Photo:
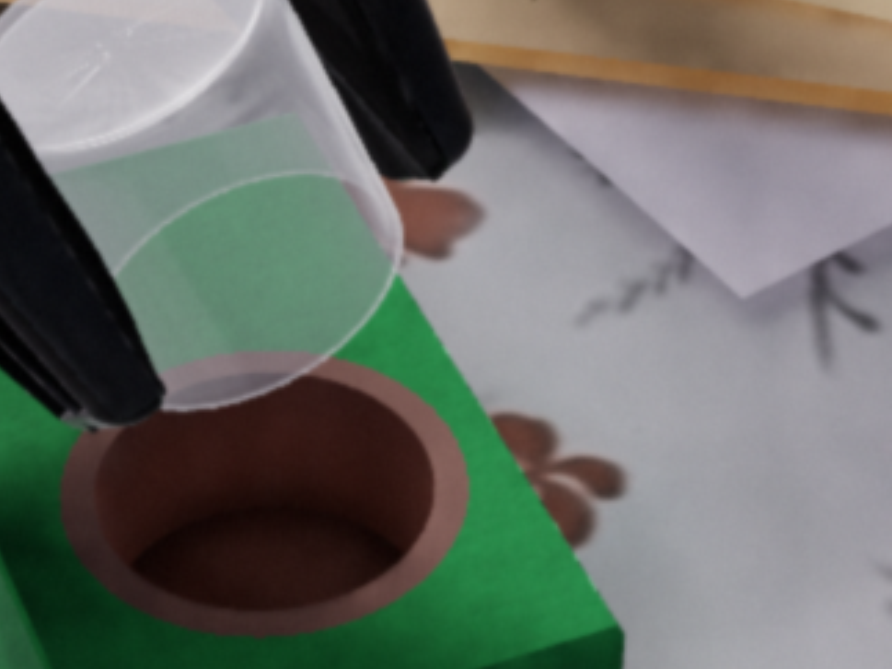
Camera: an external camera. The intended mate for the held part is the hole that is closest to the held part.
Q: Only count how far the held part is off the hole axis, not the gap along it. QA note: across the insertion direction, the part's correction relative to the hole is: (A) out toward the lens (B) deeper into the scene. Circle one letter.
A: A
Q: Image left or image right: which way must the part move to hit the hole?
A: Image right
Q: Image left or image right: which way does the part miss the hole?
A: Image left
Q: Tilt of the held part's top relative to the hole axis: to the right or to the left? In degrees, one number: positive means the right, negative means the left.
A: -20
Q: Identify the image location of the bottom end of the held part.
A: [244, 286]
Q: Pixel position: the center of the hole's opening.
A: [264, 487]
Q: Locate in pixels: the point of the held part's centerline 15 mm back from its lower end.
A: [167, 143]
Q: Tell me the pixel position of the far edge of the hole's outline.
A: [260, 372]
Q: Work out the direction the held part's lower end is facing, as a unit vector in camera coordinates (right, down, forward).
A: [0.34, 0.73, 0.59]
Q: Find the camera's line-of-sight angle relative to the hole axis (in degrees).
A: 46
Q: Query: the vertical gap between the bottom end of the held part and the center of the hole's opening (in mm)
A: 19
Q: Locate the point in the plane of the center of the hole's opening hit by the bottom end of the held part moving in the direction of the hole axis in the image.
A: [251, 470]
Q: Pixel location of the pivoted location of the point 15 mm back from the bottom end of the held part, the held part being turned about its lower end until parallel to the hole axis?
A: [238, 132]
